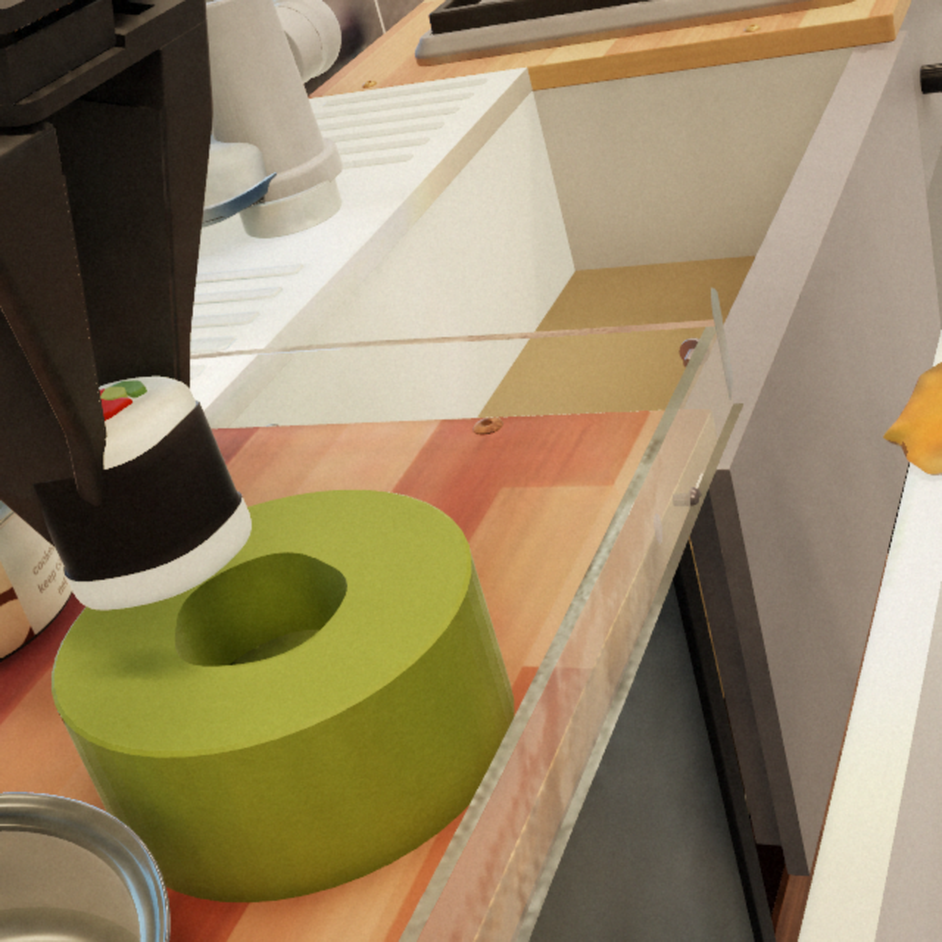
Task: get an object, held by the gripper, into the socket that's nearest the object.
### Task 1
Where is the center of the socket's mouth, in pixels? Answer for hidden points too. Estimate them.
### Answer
[260, 606]

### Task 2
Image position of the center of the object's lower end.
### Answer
[168, 560]

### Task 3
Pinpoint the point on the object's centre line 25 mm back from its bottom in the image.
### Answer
[113, 438]

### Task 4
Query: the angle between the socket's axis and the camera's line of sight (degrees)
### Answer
59°

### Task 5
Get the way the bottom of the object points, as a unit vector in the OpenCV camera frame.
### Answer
[0.30, 0.87, 0.40]

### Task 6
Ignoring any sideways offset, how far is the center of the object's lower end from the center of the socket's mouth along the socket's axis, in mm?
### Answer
20.0 mm

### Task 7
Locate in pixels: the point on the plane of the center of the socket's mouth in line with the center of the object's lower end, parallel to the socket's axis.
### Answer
[205, 648]

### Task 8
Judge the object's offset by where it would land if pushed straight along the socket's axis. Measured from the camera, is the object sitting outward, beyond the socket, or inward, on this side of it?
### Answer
Inward

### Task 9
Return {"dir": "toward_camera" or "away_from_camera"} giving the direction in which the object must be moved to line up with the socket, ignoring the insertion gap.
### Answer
{"dir": "away_from_camera"}

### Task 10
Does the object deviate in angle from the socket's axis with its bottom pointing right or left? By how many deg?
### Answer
Right, 1°

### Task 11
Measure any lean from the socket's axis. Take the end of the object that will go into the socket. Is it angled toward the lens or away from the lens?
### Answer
Toward the lens

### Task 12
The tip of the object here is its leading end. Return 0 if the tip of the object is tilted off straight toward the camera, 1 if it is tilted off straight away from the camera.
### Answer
0
